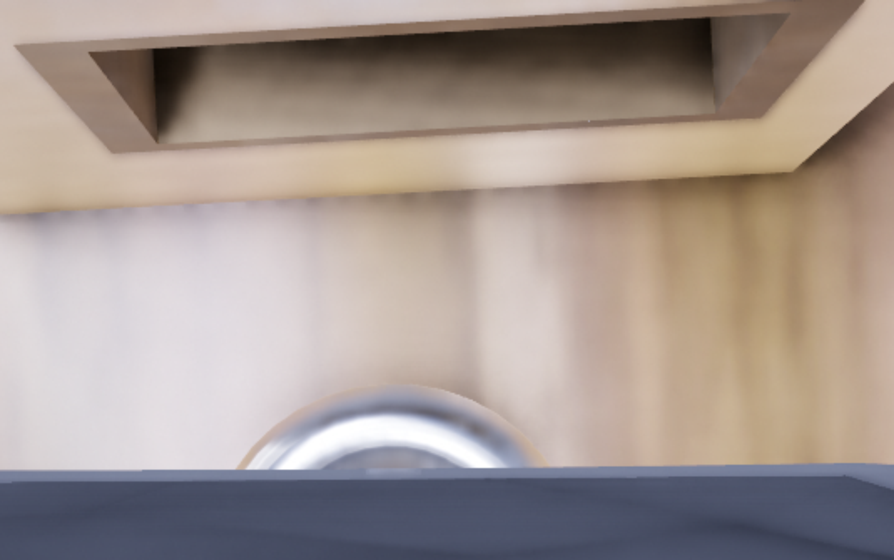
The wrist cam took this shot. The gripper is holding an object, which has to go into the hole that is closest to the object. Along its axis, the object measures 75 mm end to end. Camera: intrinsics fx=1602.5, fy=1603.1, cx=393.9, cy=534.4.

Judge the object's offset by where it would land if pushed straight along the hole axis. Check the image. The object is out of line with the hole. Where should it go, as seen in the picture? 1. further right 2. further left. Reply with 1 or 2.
1

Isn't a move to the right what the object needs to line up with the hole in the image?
Yes

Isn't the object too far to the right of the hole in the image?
No

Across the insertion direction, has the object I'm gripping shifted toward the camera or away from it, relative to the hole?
It has shifted away from the camera.
